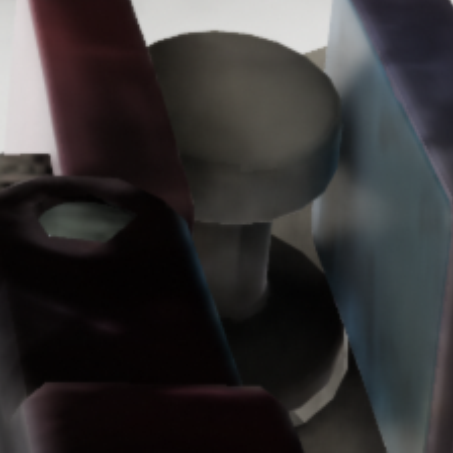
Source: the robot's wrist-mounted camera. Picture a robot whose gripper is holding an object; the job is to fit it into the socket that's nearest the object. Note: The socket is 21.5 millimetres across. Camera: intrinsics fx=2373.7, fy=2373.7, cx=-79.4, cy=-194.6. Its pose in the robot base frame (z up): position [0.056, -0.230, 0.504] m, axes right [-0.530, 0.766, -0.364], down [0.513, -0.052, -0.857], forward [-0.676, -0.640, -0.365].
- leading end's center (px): (204, 335)
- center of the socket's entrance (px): (201, 335)
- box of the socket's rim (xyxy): [57, 238, 347, 442]
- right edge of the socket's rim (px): (349, 353)
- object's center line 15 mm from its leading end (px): (219, 174)
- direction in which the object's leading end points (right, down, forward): [-0.01, 0.86, 0.50]
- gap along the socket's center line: 2 mm
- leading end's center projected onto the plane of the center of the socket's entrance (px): (203, 351)
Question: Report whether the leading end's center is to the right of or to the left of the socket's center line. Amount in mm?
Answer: 0 mm
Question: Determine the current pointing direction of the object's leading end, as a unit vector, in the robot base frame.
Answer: [0.11, -0.38, -0.92]
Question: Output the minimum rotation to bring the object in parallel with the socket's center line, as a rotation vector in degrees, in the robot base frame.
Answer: [0, 1, 0]
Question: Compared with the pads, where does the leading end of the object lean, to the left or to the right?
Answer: right
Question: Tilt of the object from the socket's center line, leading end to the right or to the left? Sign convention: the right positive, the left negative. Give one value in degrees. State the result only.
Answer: +0.1
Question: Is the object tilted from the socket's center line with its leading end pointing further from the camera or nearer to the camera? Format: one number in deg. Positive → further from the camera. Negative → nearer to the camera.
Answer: -0.7
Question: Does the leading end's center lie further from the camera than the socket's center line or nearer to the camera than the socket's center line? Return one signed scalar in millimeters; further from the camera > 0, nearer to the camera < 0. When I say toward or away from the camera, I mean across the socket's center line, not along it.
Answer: -2
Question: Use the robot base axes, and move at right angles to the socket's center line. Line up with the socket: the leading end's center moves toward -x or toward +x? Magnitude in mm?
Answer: -x, 1 mm
